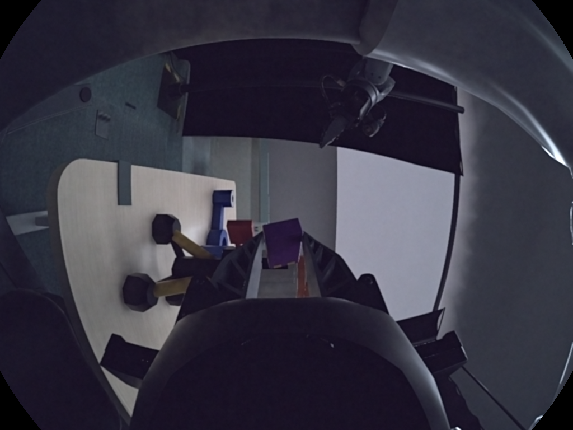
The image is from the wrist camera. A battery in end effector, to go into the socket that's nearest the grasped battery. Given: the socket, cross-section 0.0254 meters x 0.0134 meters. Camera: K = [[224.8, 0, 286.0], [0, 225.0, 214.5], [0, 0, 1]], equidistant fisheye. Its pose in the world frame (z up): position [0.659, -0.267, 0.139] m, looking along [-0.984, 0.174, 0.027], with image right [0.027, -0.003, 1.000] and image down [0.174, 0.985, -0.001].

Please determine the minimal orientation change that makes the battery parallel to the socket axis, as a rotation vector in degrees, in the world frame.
[0, 0, -12]
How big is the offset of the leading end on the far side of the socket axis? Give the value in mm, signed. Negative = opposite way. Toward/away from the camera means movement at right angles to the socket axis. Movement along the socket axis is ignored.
-11.8
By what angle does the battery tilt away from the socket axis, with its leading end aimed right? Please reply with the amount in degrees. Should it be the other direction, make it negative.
1
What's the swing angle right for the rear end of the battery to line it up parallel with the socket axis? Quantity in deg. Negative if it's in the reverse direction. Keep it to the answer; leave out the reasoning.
1
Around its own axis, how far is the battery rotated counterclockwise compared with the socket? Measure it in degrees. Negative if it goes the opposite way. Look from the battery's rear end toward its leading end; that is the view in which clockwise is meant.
13
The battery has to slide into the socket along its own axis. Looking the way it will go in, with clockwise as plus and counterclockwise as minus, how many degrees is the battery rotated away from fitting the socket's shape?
-13°
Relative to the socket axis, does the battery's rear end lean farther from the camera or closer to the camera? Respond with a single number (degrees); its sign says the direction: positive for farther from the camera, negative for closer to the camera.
-12
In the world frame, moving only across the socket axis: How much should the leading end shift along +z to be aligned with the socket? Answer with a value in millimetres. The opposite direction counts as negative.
-7.6
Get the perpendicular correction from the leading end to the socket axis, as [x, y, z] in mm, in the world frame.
[-9.8, -6.3, -7.6]
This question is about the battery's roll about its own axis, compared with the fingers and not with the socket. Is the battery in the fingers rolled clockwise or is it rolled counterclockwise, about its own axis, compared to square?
counterclockwise
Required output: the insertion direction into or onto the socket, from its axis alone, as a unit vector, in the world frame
[-0.54, 0.84, 0.00]
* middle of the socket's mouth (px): (274, 263)
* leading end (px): (282, 259)
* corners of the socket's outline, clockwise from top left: (260, 257), (287, 257), (288, 269), (259, 269)
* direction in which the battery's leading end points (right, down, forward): [-0.01, 0.57, 0.82]
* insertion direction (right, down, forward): [-0.02, 0.73, 0.68]
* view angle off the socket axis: 35°
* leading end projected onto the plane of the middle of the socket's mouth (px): (282, 274)
